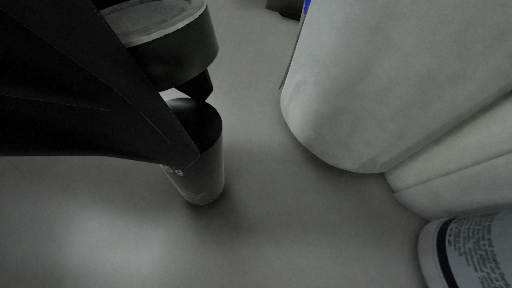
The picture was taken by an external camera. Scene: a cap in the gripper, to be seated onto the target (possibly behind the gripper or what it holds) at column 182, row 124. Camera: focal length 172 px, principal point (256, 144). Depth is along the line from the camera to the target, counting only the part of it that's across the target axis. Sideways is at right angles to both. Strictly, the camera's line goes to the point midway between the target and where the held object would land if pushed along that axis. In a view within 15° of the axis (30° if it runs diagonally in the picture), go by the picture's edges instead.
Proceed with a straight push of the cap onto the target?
No. Tilt the cap's back end 11 degrees to the right and 11 degrees nearer to the camera, pivoting on its leading end. Then slide it straight on.
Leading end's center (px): (161, 59)
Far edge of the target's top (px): (173, 98)
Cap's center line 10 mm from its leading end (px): (141, 25)
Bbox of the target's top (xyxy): [138, 97, 222, 159]
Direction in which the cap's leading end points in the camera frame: [0.12, 0.59, 0.80]
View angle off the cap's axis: 69 degrees
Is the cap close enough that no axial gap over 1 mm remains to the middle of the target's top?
No
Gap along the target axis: 36.3 mm
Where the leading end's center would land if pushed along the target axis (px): (183, 124)
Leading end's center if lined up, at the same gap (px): (159, 58)
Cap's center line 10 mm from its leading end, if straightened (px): (149, 26)
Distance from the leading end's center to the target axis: 0.4 mm
